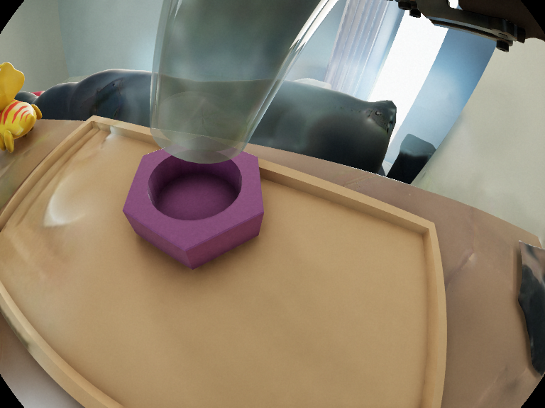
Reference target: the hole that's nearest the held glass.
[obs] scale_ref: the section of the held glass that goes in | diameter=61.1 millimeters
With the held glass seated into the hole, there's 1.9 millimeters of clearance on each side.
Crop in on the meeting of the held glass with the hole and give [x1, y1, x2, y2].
[40, 0, 360, 320]
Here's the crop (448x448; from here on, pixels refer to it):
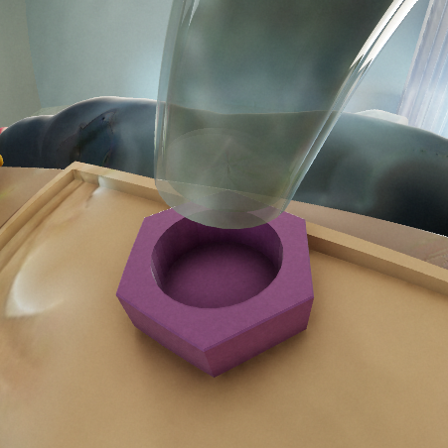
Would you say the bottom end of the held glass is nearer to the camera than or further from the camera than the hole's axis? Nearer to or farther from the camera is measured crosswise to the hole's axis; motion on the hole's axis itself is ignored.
Further
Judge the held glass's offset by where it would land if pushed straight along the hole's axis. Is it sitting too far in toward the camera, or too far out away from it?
Too far out away from it
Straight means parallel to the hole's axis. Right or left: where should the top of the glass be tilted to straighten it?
left
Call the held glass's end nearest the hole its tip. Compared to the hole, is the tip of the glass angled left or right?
Left.
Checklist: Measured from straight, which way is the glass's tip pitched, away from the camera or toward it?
The tip is pitched 10° away from the camera.
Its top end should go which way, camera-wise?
Away from the camera.
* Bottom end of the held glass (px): (225, 173)
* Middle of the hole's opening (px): (216, 251)
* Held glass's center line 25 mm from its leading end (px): (239, 124)
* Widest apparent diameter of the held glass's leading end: 140 px
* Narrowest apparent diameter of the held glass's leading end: 93 px
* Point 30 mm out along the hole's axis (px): (210, 200)
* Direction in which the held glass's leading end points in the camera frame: [-0.41, 0.49, 0.77]
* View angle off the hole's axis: 44°
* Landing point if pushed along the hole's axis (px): (228, 237)
